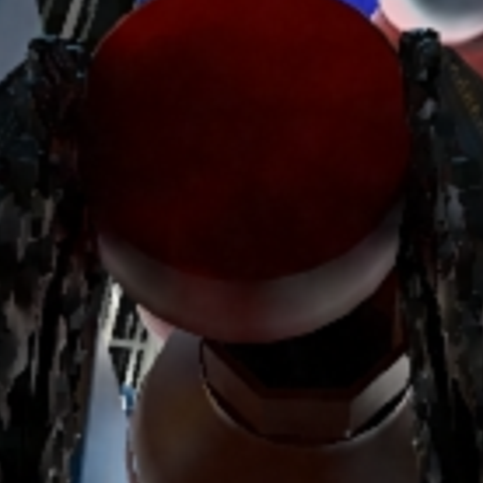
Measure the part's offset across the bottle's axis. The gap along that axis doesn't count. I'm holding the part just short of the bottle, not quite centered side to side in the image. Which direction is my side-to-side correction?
Rightward.
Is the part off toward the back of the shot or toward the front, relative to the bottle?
Toward the front
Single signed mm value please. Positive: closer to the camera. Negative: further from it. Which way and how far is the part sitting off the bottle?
1.5
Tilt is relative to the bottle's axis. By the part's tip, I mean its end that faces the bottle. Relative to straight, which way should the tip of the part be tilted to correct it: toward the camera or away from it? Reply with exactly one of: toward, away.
toward
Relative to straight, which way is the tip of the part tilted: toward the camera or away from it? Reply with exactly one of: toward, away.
away
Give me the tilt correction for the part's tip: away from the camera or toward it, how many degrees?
Toward the camera, 12°
